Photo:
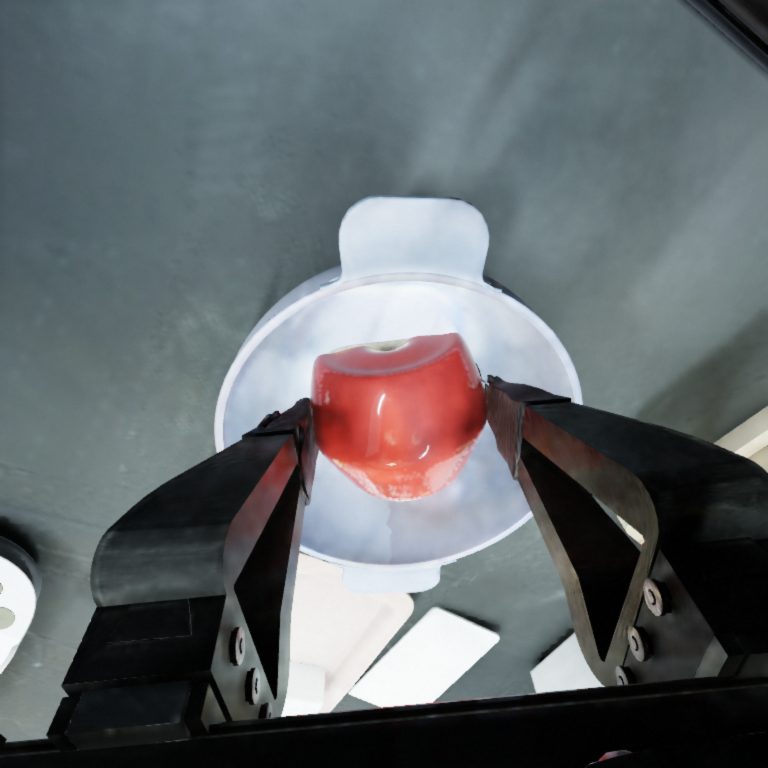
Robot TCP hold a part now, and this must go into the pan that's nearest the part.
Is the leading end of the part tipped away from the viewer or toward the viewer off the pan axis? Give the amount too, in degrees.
4 degrees away

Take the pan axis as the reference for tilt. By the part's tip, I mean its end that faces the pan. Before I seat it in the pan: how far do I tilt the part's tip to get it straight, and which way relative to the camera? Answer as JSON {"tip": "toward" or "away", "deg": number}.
{"tip": "toward", "deg": 4}

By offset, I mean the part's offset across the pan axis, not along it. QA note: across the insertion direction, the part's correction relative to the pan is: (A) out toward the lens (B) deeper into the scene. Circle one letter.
B
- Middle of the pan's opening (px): (401, 449)
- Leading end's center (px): (398, 410)
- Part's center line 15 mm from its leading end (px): (403, 437)
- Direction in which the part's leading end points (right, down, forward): [-0.06, -0.45, 0.89]
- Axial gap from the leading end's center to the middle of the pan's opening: 2.9 mm
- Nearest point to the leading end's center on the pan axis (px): (402, 454)
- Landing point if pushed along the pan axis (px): (397, 405)
